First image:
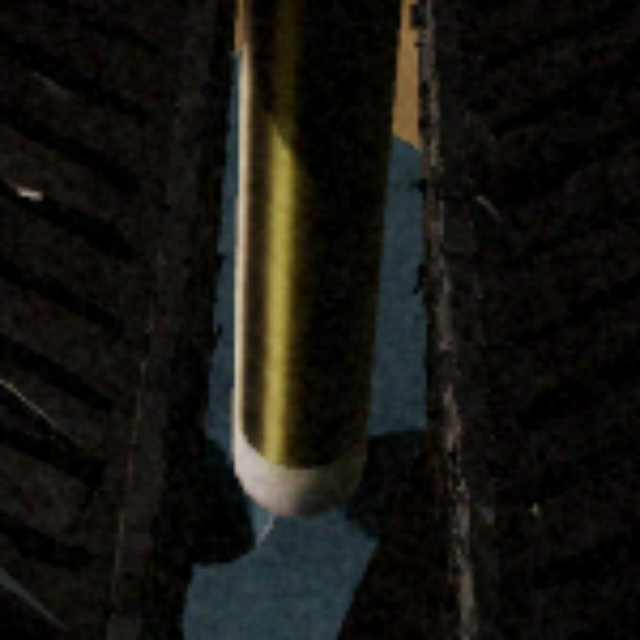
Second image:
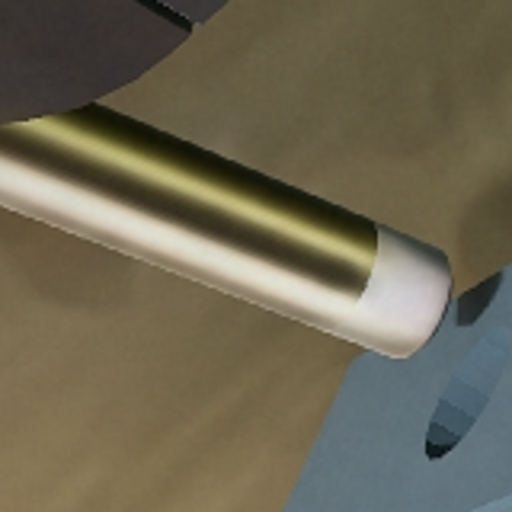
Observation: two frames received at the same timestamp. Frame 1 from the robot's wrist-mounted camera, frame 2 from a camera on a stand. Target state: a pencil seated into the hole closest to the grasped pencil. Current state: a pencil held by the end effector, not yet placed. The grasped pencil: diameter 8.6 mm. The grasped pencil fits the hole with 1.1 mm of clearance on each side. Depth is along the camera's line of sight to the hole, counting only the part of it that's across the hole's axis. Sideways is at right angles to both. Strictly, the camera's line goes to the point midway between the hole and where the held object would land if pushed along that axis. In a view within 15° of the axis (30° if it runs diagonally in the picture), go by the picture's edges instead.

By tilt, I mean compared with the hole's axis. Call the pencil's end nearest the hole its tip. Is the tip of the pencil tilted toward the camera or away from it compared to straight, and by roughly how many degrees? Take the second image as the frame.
Away from the camera, 12°
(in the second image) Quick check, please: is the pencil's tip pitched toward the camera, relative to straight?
No
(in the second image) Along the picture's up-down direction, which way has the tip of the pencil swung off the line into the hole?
Upward
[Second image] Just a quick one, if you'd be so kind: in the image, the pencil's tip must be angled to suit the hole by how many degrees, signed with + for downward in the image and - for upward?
+8°
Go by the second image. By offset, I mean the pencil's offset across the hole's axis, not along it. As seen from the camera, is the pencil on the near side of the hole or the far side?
far
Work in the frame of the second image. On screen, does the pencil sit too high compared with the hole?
Yes
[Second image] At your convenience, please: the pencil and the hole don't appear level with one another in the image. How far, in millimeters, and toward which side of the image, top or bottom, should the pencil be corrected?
Toward the bottom, 3.7 mm
